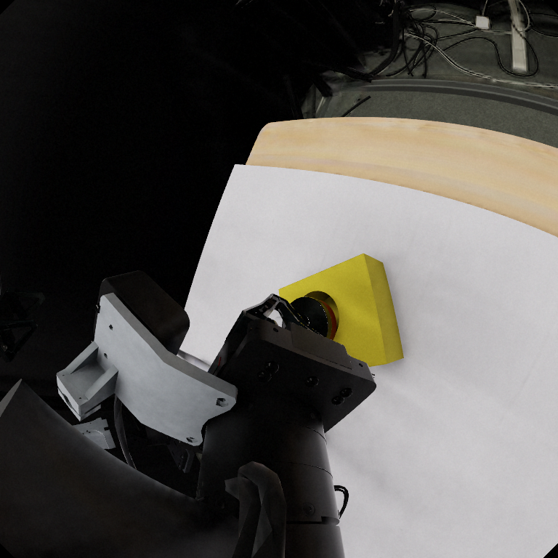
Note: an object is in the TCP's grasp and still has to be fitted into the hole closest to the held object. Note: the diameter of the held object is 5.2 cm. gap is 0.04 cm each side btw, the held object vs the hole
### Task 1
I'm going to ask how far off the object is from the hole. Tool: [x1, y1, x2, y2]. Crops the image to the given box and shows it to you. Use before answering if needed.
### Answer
[250, 260, 380, 390]
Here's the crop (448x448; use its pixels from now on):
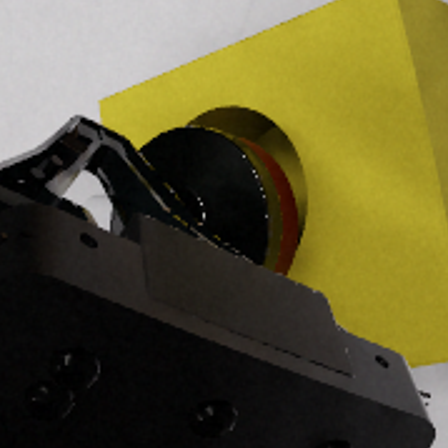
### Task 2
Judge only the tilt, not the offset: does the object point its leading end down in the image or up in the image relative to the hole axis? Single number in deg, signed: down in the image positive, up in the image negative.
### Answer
-1
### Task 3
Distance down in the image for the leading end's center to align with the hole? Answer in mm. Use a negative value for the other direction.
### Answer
-6
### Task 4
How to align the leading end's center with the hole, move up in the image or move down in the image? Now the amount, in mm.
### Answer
Up, 6 mm
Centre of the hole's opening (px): (224, 203)
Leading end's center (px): (220, 227)
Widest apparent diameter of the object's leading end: 182 px
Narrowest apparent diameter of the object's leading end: 147 px
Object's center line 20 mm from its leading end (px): (173, 227)
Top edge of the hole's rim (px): (228, 106)
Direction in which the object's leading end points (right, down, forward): [0.69, 0.14, 0.71]
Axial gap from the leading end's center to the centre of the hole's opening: 1 mm
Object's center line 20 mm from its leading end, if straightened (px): (172, 226)
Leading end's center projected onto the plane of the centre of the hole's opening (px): (222, 227)
